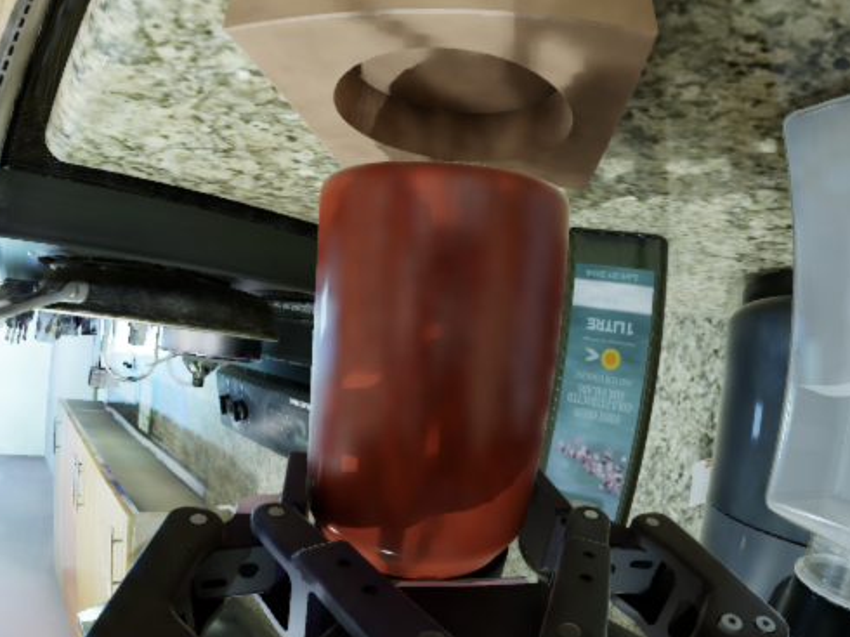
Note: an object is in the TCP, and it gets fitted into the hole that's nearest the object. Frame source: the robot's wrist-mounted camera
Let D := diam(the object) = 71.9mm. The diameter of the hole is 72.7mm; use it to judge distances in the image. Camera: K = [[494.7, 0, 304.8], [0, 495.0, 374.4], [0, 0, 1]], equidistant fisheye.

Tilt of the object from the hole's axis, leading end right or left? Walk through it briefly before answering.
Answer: Leading end at (445, 183)
50 mm back along its center line: (434, 353)
If it were straight, that would be at (425, 354)
The difference has a component of 8.9 px right
At about 3.46 px/mm, that's 8.9 / 3.46 = 2.6 mm
Its rear end leans asin(2.6 / 50) = 3° that way, so its leading end points left
=> Left
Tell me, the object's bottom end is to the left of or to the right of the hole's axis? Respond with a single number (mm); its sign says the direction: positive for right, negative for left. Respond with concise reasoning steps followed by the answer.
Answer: Leading end at (445, 183), hole at (452, 115)
Gap along the axis ≈ 23.4 mm
Pushed straight in, it lands at (451, 113)
Its miss has a component of 1.6 px left
Scale that way ≈ 3.3 px/mm
Offset = 1.6 / 3.3 = 0.5 mm
=> -0.5
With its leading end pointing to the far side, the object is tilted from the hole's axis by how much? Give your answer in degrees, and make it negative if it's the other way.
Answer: -11
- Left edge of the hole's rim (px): (335, 107)
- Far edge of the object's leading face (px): (443, 198)
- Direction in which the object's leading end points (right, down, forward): [0.04, -0.97, -0.23]
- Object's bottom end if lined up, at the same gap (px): (447, 185)
